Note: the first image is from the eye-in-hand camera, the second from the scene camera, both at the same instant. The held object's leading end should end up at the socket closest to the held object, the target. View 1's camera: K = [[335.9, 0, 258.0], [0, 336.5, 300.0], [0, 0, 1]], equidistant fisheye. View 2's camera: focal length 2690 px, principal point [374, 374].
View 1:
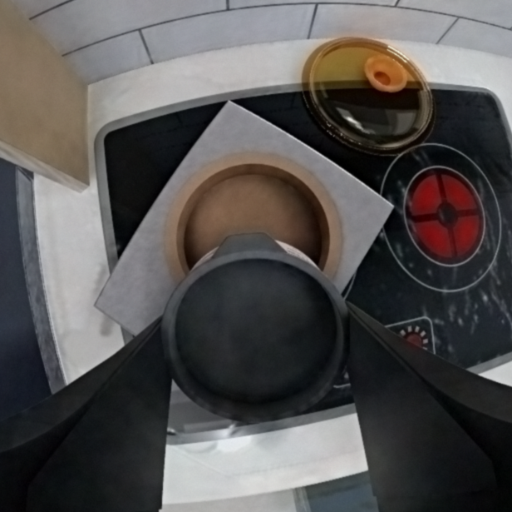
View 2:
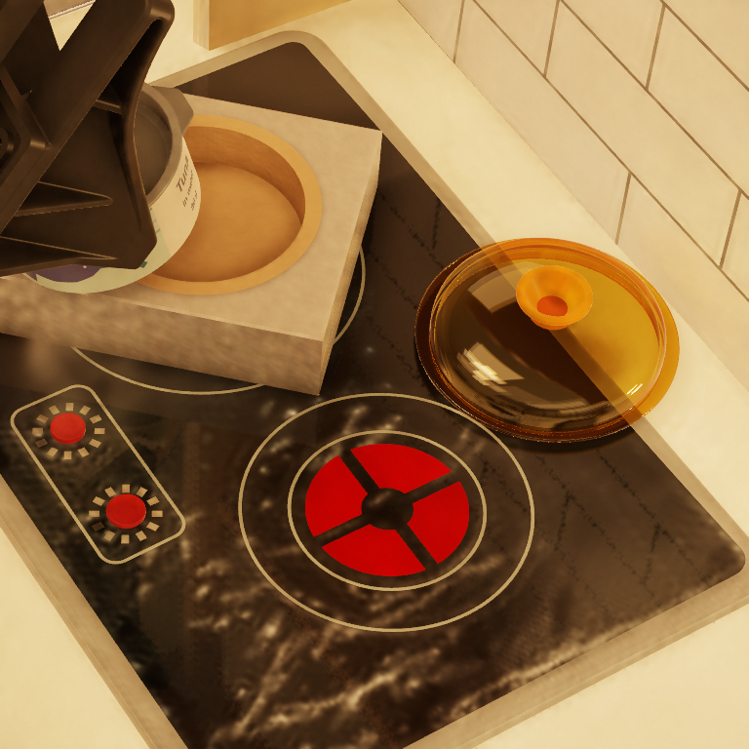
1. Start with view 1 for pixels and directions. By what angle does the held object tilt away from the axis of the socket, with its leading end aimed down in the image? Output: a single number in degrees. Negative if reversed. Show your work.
Leading end at [255, 316]
20 mm back along its center line: [256, 336]
If it were straight, that would be at [256, 322]
The difference has a component of 13.8 px down in the image
At about 2.78 px/mm, that's 13.8 / 2.78 = 5.0 mm
Its upper end leans asin(5.0 / 20) = 14° that way, so its leading end points up in the image
Answer: -14
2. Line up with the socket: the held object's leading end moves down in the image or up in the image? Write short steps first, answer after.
Leading end at [255, 316], socket at [253, 237]
Gap along the axis ≈ 8.6 mm
Pushed straight in, it lands at [255, 313]
Its miss has a component of 76.6 px down in the image
Scale that way ≈ 2.3 px/mm
Offset = 76.6 / 2.3 = 33.3 mm
Answer: Up
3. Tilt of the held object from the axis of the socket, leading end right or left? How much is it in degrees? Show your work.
Leading end at [255, 316]
20 mm back along its center line: [256, 336]
If it were straight, that would be at [256, 322]
The difference has a component of 0.3 px left
At about 2.81 px/mm, that's 0.3 / 2.81 = 0.1 mm
Its upper end leans asin(0.1 / 20) = 0° that way
Answer: 0 degrees
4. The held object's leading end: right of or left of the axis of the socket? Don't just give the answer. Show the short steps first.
Leading end at [255, 316], socket at [253, 237]
Gap along the axis ≈ 8.6 mm
Pushed straight in, it lands at [255, 313]
Its miss has a component of 2.0 px right
Scale that way ≈ 2.3 px/mm
Offset = 2.0 / 2.3 = 0.9 mm
Answer: Right
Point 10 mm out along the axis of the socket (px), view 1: [253, 234]
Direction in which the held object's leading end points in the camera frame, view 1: [-0.02, -0.32, 0.95]
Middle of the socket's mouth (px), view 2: [199, 202]
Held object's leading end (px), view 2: [100, 209]
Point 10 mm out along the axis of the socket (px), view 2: [199, 180]
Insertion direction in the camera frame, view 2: [-0.06, 0.63, 0.77]
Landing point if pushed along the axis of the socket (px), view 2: [100, 228]
